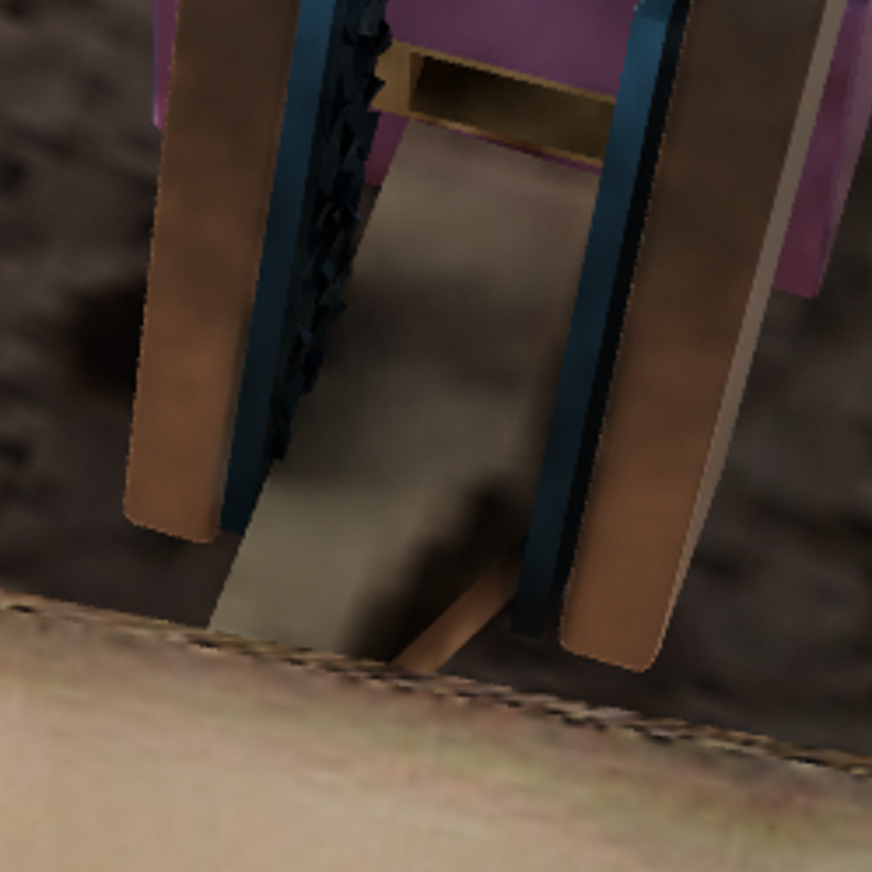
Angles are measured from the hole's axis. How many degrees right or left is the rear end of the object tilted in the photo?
3° left.
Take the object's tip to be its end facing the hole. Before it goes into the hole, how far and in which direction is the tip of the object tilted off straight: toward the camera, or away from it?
17° away from the camera
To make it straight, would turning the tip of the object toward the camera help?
Yes
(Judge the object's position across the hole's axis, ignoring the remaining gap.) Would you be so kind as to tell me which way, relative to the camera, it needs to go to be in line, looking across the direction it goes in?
Toward the camera
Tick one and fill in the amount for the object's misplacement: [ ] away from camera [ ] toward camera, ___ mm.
Away from camera, 1 mm
